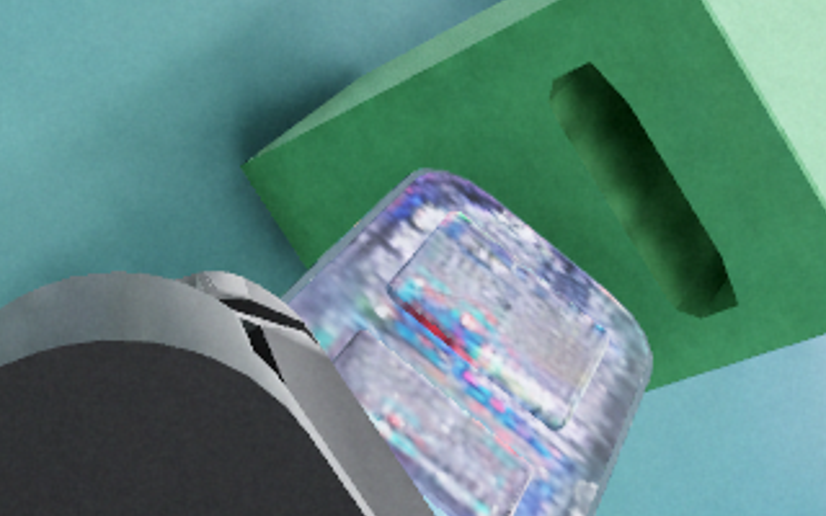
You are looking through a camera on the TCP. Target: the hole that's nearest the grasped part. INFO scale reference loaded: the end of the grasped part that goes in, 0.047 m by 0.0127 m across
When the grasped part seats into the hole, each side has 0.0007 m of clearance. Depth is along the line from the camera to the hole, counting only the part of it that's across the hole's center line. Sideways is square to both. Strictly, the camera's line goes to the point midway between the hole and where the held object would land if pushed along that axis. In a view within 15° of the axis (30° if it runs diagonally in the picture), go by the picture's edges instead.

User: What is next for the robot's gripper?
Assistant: Swing the grasped part's rear end 4° to the left and 11° away from the viewer, pivoting on its leading end. Turn it 21° clockwise, as seen from its rear end. Move the grasped part 6 mm to the right and 5 mm toward the viewer. Then slide it straight in.
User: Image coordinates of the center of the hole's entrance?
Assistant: (642, 194)
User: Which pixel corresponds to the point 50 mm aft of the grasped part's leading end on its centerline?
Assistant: (420, 431)
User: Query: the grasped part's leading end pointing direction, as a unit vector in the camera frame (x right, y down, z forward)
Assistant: [0.24, -0.30, 0.92]
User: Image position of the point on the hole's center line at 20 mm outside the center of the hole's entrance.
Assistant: (594, 253)
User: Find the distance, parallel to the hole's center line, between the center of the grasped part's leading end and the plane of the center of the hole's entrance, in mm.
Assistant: 24 mm
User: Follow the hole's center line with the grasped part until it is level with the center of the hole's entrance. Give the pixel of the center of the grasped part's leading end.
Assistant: (599, 188)
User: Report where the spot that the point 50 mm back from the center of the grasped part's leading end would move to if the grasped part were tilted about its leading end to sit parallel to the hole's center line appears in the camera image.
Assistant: (363, 456)
